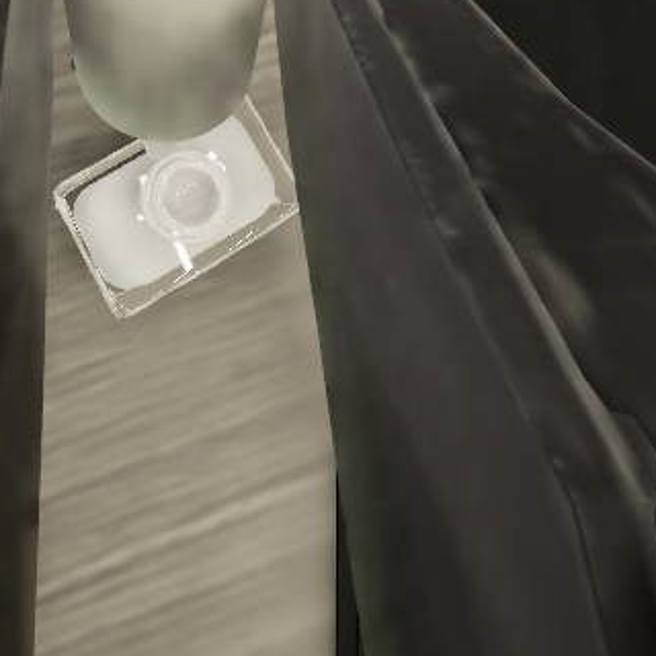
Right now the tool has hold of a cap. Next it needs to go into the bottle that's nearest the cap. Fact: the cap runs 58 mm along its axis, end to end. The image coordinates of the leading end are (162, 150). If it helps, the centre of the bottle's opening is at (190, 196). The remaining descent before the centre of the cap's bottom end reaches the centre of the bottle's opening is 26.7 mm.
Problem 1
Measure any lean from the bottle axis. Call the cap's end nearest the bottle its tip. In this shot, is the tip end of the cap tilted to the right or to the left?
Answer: It's tilted to the right.
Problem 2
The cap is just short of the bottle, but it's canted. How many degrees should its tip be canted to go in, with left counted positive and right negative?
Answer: +4°
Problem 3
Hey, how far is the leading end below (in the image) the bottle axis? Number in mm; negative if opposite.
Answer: -4.3
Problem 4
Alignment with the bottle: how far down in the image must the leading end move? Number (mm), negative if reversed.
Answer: 4.3
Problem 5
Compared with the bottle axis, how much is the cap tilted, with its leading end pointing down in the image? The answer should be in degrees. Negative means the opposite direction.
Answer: 14
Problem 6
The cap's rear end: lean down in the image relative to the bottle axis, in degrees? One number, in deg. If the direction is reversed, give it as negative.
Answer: -14
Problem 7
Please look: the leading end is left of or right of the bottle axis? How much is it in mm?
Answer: left, 5.9 mm
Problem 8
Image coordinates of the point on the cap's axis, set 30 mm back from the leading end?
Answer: (163, 42)
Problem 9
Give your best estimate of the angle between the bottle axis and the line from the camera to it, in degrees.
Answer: 6°
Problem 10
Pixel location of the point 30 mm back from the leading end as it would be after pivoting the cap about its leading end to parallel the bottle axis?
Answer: (192, 129)
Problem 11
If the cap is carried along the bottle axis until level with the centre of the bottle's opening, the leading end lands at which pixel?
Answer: (145, 161)
